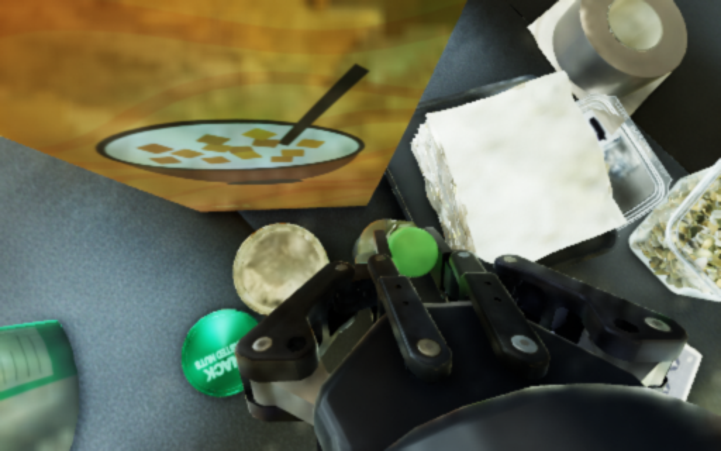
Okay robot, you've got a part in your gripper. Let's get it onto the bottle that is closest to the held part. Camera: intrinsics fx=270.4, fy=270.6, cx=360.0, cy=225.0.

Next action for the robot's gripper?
Swing the part's rear end 9° up in the image and 7° away from the camera, pivoting on its leading end. Move the part 6.2 mm up in the image and 2.6 mm away from the camera. Then slide it straight on.
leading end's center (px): (408, 249)
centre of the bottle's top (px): (407, 238)
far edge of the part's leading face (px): (429, 242)
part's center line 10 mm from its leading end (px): (411, 251)
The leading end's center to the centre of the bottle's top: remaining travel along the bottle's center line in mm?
Hard to tell at this size: about 0 to 12 mm. A closer look would help.
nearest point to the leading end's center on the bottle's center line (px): (408, 237)
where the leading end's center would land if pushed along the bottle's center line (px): (406, 249)
